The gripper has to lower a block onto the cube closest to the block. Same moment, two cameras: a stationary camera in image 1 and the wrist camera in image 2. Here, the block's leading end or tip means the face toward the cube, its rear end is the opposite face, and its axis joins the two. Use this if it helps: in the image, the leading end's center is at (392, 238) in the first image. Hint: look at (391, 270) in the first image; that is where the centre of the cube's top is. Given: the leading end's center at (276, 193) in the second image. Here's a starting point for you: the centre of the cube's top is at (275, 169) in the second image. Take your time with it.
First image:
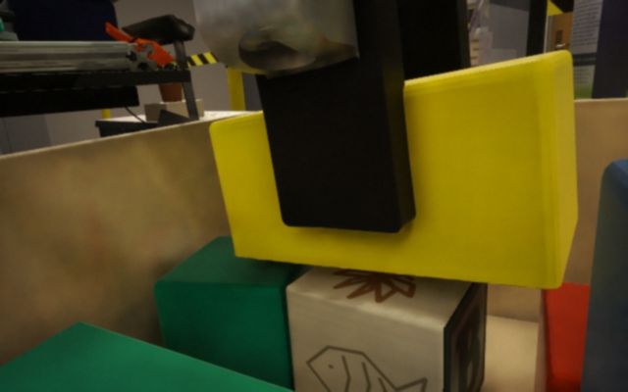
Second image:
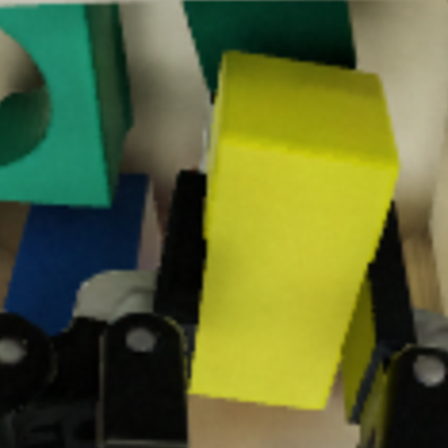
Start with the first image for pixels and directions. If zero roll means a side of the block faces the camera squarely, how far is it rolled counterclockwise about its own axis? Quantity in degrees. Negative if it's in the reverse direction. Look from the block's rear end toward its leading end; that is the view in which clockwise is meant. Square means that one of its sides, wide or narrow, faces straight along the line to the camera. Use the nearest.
-28
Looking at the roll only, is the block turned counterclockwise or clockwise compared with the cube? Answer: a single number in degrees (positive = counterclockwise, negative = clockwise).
-1
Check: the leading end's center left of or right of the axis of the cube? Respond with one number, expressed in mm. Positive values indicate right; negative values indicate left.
0.4
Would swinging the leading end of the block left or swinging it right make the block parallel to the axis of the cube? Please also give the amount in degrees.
left, 7°
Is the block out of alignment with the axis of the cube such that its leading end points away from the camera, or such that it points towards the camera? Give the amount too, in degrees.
towards, 1°
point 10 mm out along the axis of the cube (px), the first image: (390, 222)
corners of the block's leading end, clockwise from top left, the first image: (232, 257), (311, 212), (579, 217), (560, 293)
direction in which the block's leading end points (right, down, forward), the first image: [0.18, 0.96, 0.23]
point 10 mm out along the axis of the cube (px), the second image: (275, 204)
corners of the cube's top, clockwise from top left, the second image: (207, 100), (365, 118), (335, 229), (194, 214)
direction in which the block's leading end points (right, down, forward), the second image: [0.03, -0.54, 0.84]
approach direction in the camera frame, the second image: [0.01, -0.64, 0.77]
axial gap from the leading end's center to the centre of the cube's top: 6.6 mm
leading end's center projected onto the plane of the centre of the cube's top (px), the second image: (276, 170)
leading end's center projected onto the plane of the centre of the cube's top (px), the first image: (393, 269)
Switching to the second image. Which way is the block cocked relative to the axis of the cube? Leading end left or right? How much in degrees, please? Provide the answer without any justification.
right, 1°
